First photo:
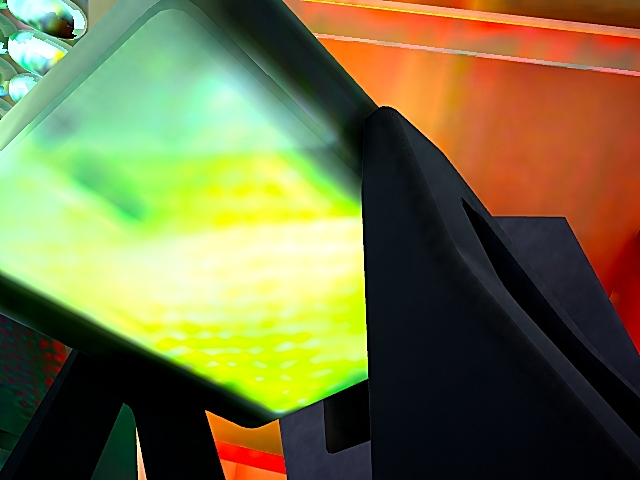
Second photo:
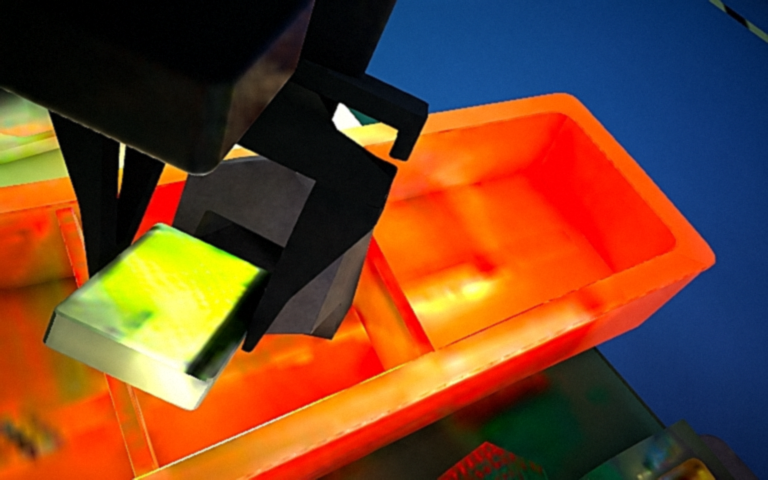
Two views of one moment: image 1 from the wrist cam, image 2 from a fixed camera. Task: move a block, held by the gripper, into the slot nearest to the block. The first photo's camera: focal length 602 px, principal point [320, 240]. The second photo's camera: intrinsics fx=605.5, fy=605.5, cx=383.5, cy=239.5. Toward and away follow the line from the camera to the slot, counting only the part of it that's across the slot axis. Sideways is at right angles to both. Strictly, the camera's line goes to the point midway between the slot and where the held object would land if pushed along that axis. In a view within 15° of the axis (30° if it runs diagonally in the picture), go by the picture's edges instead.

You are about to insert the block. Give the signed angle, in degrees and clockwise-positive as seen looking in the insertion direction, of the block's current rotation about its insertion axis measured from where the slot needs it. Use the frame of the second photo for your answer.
+2°

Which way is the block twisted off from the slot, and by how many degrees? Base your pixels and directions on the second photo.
Clockwise, 2°

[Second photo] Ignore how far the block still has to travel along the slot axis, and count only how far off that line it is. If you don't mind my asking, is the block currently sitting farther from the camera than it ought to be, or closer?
closer

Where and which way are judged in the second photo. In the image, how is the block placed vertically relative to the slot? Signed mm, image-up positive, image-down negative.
+2.7 mm

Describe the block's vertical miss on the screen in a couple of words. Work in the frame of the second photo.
Too far up

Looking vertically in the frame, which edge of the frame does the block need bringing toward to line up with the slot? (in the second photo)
The bottom edge

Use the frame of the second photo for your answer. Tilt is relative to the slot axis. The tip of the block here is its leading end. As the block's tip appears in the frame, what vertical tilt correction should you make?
Tip tilted down

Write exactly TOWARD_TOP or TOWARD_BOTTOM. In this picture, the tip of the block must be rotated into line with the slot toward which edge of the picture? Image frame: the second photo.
TOWARD_BOTTOM

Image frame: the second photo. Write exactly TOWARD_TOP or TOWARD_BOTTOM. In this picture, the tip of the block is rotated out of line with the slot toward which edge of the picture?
TOWARD_TOP
